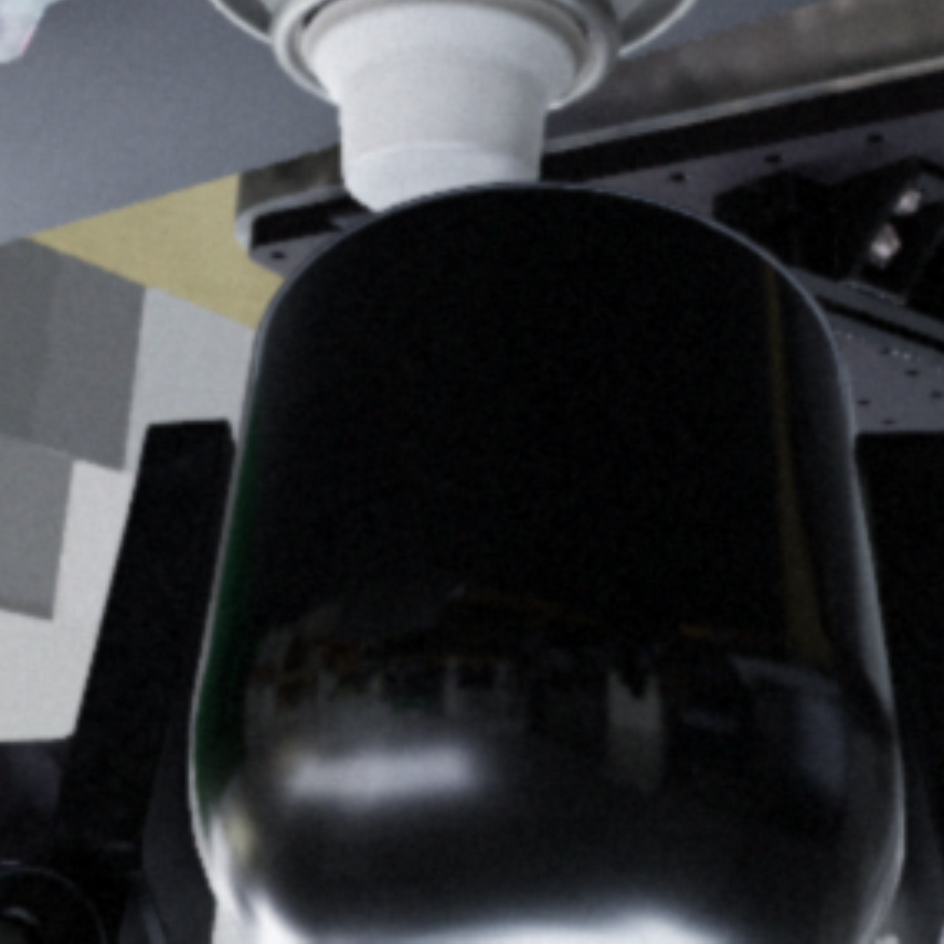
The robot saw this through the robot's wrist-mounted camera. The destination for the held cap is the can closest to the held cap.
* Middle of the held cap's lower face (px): [543, 400]
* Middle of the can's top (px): [440, 190]
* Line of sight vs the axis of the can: 67 degrees
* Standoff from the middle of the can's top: 16 mm
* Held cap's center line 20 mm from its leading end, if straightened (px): [544, 636]
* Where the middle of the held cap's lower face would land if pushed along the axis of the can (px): [542, 236]

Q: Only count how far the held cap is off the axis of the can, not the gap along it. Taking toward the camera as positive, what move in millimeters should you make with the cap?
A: 10 mm

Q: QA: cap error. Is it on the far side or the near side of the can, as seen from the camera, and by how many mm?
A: Far side, 10 mm

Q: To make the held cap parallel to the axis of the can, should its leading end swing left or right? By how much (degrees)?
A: 1 degree left

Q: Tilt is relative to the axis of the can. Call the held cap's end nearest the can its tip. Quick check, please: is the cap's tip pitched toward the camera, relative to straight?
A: No

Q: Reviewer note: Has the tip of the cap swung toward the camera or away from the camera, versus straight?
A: The tip has swung 24° away from the camera.
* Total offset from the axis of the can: 14 mm
